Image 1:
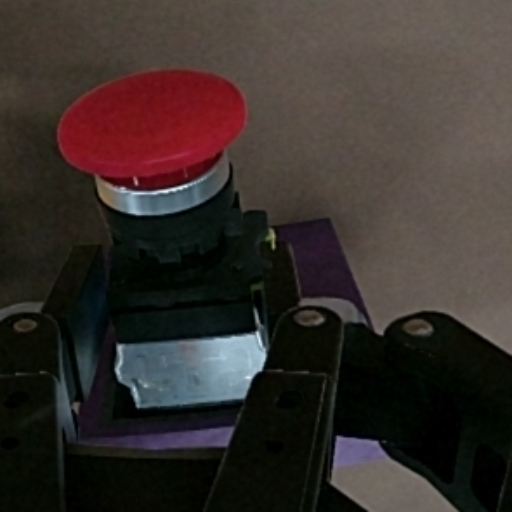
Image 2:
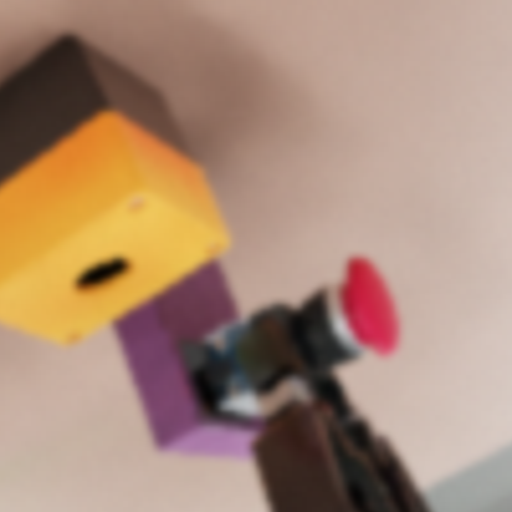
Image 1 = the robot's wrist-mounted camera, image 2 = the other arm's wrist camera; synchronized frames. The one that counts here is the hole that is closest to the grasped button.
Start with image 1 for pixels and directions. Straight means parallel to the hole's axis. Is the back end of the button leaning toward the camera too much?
Yes

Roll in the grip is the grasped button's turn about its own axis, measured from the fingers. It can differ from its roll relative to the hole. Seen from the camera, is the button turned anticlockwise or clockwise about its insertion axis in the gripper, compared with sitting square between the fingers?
Anticlockwise

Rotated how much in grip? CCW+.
+2°

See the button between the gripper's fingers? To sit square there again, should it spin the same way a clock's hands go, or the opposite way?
It should spin the same way as a clock's hands, by 2°.

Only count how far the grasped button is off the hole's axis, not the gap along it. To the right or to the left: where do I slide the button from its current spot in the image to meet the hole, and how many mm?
To the left, 4 mm

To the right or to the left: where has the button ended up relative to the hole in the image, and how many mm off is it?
To the right, 4 mm
